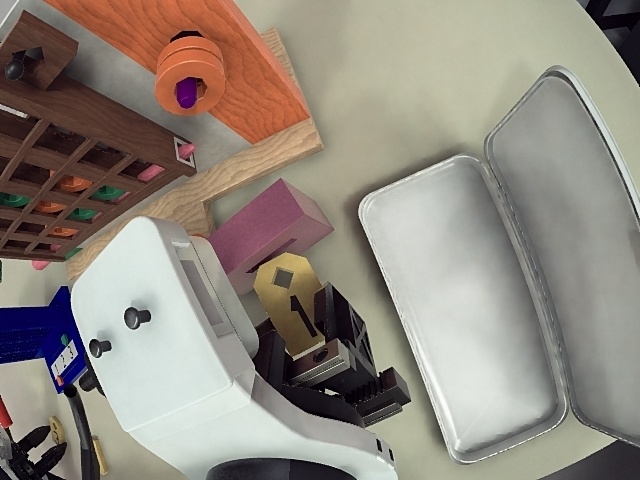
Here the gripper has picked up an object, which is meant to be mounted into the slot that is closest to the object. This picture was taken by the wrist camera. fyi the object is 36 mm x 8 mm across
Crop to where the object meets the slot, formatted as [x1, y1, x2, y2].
[190, 190, 380, 380]
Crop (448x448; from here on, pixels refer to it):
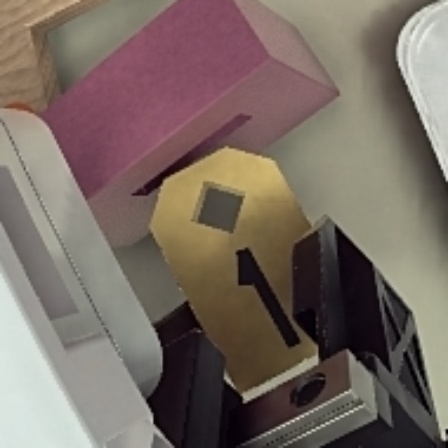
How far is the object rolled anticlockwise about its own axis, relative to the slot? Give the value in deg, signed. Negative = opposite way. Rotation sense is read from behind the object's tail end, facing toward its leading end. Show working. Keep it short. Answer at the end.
Across its leading end, its midline runs from (161, 185) to (232, 147)
Matched to the slot, that would run from (166, 186) to (229, 144)
So it's rolled about 20° clockwise
Answer: -20
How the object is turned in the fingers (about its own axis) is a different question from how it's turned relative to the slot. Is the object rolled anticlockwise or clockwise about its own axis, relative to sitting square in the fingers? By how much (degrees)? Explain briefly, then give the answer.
Across its leading end, its midline runs from (161, 185) to (232, 147)
Square in the fingers, that would run from (166, 186) to (229, 144)
So it's rolled about 20° clockwise
Answer: Clockwise, 20 degrees
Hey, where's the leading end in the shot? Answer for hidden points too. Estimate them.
(197, 166)
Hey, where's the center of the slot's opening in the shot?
(191, 156)
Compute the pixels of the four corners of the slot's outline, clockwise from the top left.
(130, 195), (240, 113), (253, 116), (147, 195)
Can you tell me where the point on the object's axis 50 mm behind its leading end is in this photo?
(290, 336)
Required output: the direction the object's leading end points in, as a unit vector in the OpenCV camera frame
[-0.49, -0.84, 0.25]
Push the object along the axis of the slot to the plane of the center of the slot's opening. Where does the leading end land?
(191, 156)
